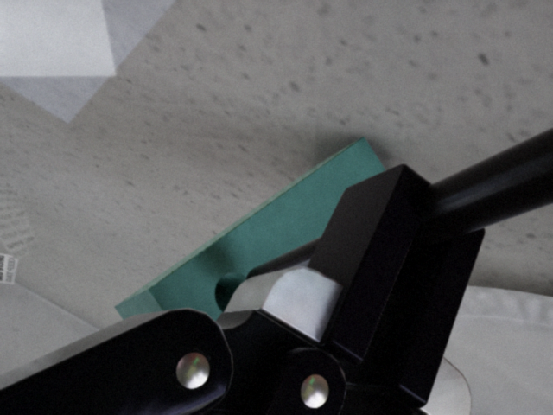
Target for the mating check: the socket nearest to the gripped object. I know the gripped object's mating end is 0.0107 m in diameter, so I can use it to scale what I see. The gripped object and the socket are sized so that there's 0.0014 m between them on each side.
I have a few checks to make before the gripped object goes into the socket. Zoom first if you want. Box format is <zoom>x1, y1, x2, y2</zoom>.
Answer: <zoom>190, 220, 290, 320</zoom>
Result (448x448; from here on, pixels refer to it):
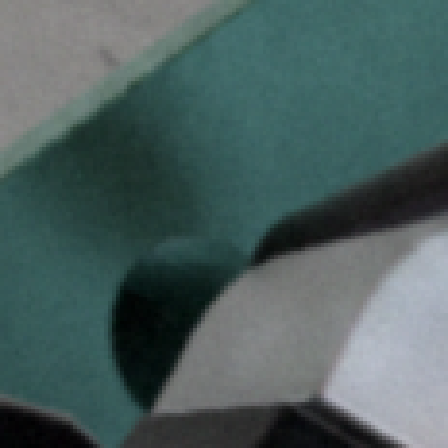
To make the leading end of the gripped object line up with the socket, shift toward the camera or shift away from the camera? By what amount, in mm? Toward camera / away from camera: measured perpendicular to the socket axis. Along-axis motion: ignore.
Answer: Toward, 2.3 mm
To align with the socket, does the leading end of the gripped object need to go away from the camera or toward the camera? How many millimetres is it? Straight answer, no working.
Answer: Toward, 2.3 mm
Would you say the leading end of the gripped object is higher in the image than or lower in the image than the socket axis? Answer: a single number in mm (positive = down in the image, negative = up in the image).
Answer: -0.1
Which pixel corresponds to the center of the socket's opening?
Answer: (201, 335)
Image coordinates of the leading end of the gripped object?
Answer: (309, 296)
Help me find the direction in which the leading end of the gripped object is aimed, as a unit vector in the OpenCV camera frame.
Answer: [-0.49, 0.30, 0.82]
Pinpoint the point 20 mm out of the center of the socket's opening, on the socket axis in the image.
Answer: (349, 283)
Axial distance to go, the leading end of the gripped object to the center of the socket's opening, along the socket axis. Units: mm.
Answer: 11.1 mm
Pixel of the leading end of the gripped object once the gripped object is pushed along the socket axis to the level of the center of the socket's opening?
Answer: (230, 324)
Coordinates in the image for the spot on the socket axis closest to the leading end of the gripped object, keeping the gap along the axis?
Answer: (279, 307)
